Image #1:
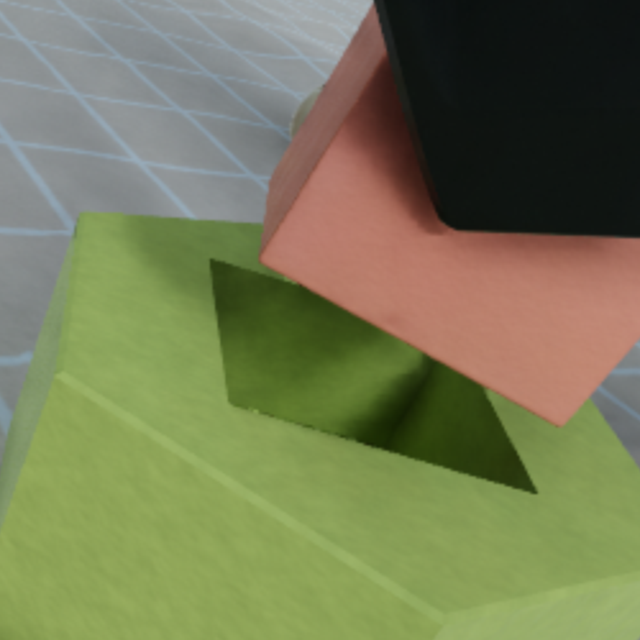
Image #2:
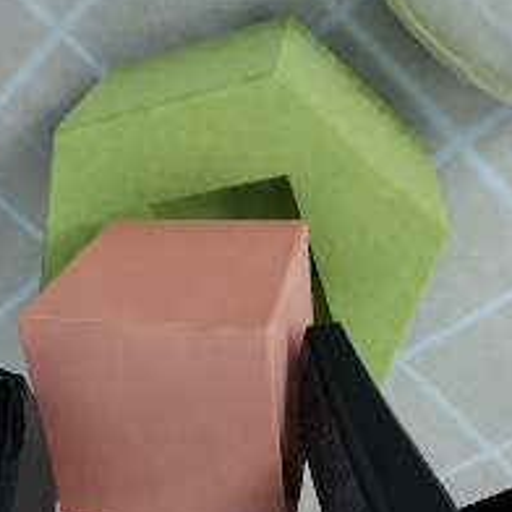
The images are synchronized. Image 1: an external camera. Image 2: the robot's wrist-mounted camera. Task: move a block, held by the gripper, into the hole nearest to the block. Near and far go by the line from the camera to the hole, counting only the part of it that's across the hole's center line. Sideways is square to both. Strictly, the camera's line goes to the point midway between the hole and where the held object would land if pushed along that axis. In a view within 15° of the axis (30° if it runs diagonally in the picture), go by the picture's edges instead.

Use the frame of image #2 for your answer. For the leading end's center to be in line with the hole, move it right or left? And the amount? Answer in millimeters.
Left, 0.3 mm

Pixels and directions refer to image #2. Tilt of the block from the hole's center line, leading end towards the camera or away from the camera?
Away

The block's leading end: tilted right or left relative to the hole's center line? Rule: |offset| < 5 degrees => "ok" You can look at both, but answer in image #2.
Right

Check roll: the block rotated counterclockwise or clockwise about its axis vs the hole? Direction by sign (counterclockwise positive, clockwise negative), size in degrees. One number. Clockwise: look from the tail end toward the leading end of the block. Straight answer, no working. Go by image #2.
-11

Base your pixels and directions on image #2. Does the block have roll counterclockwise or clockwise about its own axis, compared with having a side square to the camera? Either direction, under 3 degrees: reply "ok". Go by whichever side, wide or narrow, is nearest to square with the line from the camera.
Counterclockwise
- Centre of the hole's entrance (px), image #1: (356, 363)
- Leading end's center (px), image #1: (394, 290)
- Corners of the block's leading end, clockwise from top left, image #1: (267, 181), (502, 309), (563, 432), (253, 264)
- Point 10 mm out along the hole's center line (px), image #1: (395, 293)
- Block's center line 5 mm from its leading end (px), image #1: (420, 253)
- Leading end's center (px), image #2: (215, 308)
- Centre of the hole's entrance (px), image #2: (223, 274)
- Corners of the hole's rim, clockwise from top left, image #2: (105, 213), (287, 173), (338, 334), (169, 359)
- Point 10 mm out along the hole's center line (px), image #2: (214, 306)
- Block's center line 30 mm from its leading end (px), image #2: (163, 414)
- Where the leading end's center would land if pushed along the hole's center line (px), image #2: (224, 275)
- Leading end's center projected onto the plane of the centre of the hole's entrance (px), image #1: (354, 363)
